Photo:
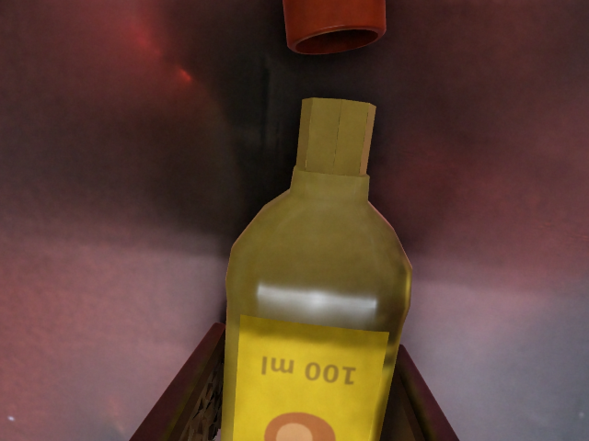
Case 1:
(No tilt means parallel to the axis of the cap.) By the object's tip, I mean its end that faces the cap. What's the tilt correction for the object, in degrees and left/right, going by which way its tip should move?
12° left
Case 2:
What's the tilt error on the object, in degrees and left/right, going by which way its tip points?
12° right
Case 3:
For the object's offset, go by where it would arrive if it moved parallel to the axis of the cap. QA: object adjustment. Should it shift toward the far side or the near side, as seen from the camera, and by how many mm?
Far side, 1.5 mm
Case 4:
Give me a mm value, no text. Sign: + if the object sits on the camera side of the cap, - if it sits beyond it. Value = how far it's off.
1.5
